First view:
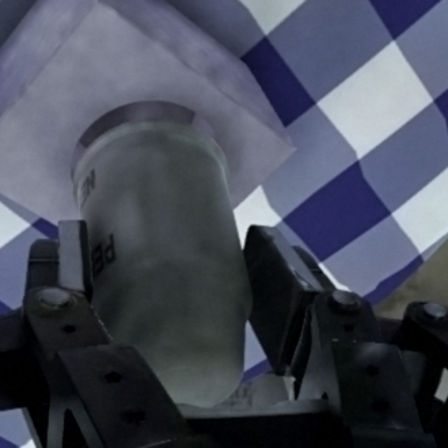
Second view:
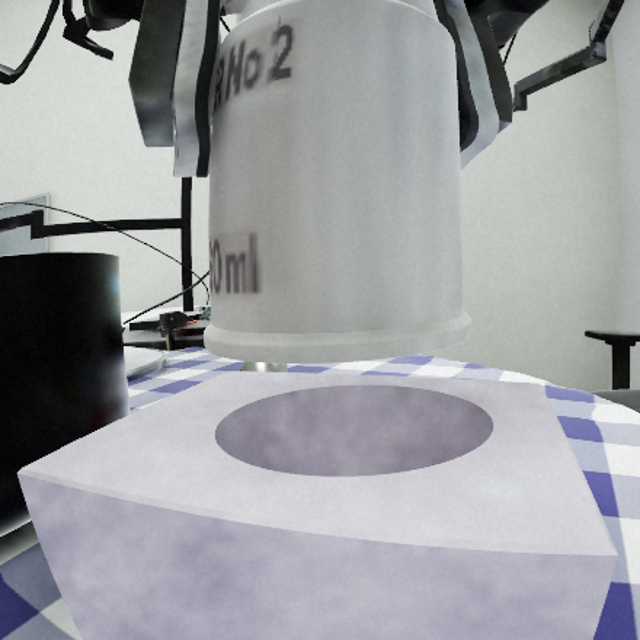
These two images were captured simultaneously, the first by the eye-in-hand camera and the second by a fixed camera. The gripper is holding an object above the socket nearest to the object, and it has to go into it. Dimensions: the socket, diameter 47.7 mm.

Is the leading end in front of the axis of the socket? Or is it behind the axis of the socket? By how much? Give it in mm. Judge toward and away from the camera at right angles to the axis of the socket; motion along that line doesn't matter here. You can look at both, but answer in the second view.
behind, 3.7 mm
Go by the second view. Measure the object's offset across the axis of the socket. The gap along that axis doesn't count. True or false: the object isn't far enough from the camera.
False
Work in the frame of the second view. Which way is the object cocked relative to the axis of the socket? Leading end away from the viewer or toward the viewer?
away
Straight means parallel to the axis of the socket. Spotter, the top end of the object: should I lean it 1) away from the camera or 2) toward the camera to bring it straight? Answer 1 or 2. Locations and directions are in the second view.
1
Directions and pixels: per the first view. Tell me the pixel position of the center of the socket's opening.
(146, 167)
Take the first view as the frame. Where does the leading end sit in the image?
(151, 183)
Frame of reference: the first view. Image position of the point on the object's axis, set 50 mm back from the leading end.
(170, 315)
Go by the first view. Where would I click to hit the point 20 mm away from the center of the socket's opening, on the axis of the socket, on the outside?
(155, 206)
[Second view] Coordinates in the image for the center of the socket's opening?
(353, 417)
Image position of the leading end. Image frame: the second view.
(337, 331)
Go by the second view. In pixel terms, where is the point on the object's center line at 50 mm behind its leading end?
(337, 52)
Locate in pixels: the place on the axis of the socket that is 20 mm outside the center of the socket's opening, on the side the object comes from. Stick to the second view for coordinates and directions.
(351, 300)
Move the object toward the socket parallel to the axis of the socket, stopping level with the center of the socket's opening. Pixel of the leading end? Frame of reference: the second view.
(340, 411)
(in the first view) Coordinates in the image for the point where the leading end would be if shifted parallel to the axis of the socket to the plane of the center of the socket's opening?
(144, 156)
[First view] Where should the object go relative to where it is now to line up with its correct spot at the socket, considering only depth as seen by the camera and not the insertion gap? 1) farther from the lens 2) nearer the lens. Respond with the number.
1
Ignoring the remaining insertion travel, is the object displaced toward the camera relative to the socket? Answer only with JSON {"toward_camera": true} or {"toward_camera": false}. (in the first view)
{"toward_camera": true}
